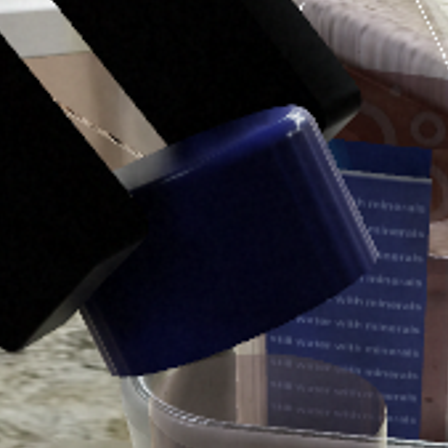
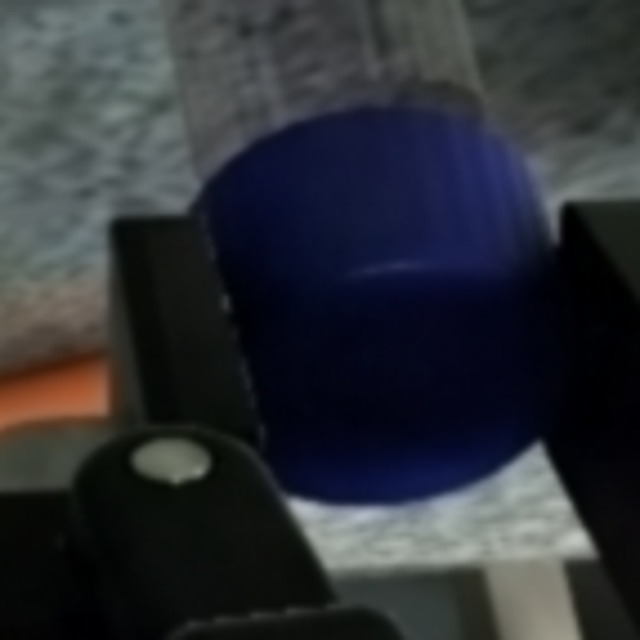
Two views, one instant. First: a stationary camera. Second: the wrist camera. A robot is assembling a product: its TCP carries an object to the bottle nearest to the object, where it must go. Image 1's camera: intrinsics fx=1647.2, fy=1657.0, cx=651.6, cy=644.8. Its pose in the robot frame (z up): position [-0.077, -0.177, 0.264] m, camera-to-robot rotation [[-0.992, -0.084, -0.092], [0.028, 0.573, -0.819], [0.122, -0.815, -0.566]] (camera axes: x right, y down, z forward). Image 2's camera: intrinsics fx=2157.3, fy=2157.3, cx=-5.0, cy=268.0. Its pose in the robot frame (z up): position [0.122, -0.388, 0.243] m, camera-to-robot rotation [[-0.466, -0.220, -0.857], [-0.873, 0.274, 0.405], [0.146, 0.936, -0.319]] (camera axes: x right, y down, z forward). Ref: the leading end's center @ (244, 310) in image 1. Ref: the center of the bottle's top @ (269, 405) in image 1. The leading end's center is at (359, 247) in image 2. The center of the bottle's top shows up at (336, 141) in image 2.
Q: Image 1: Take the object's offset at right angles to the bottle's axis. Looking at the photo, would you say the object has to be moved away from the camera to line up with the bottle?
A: No
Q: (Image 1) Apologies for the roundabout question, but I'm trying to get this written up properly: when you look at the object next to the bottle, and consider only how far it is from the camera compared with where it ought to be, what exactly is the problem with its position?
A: It's too far from the camera
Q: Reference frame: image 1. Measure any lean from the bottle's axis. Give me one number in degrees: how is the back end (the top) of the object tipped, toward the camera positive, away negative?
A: -13°
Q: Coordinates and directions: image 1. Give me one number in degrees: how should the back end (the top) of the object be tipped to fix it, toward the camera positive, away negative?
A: +13°
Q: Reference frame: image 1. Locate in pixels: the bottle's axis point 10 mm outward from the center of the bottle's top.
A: (268, 321)
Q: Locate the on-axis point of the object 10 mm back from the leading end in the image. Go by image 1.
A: (201, 221)
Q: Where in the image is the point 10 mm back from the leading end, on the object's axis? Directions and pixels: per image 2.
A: (377, 332)
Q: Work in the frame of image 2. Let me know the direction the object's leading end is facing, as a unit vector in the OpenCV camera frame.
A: [-0.03, -0.70, 0.72]
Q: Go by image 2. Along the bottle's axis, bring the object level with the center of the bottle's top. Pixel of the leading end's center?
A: (334, 131)
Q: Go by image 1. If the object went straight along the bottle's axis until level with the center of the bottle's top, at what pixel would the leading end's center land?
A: (246, 400)
